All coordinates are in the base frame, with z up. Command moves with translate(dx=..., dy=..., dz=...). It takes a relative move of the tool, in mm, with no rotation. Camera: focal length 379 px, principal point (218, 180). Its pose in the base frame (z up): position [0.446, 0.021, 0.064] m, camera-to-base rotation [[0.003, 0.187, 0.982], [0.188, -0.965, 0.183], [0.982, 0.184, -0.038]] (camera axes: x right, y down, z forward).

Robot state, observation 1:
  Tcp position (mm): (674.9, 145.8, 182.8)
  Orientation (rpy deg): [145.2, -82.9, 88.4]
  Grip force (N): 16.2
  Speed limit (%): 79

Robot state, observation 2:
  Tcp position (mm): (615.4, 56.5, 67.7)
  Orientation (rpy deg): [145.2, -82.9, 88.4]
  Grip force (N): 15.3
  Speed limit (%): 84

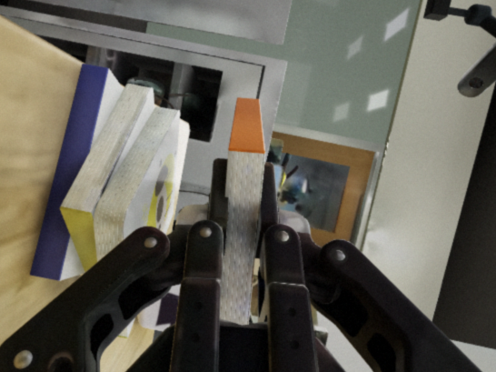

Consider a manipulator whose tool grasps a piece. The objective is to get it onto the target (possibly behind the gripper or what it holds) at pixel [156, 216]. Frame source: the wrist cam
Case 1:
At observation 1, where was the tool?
(674.9, 145.8, 182.8)
